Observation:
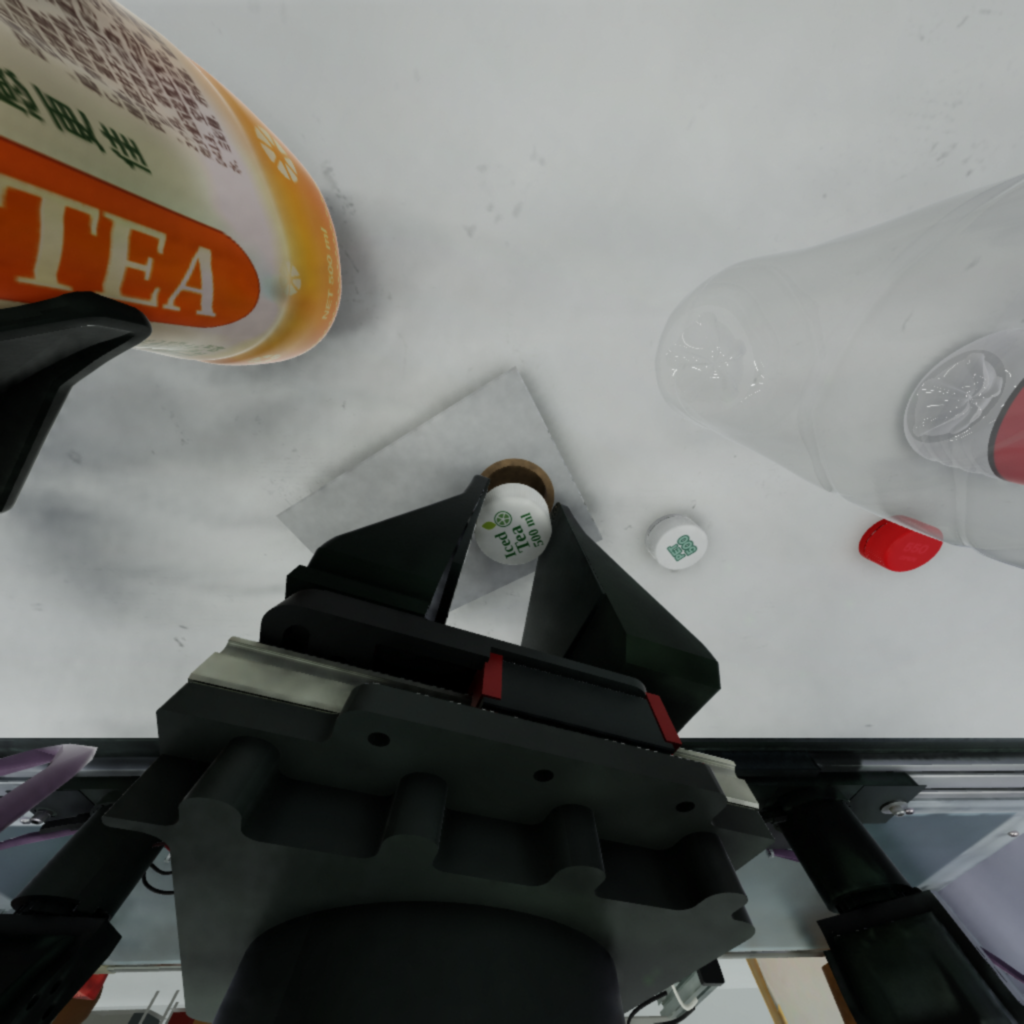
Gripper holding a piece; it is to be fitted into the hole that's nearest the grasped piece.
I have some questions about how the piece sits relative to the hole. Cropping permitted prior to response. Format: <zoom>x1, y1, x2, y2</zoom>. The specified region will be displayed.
<zoom>420, 440, 560, 580</zoom>
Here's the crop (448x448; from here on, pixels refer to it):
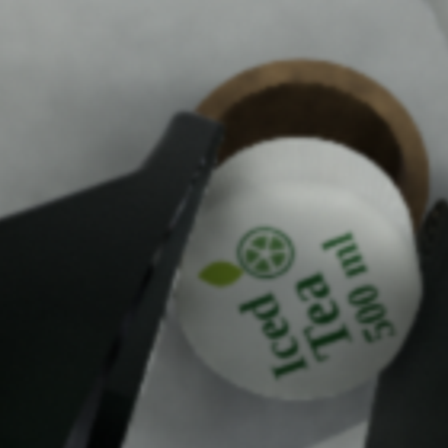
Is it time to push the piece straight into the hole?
No. Shift the piece 0.7 mm right and 2.2 mm toward the camera. Then push it straight in.
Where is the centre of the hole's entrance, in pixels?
[300, 186]
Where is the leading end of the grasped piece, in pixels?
[298, 246]
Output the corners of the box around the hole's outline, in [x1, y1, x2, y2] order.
[193, 82, 406, 281]
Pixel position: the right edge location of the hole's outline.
[406, 180]
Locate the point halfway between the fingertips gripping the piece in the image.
[292, 266]
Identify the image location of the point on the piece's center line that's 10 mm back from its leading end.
[297, 279]
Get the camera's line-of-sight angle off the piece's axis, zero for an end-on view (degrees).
25°
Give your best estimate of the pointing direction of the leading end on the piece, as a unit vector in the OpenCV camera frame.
[0.01, -0.40, 0.92]
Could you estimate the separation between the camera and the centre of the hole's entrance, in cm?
14.5 cm
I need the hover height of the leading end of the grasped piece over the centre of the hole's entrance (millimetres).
15.8 mm
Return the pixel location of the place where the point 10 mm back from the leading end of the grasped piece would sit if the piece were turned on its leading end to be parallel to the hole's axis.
[299, 280]
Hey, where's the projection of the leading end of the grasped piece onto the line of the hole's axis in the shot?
[302, 230]
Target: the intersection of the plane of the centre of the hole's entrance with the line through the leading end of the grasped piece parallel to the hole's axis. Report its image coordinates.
[296, 201]
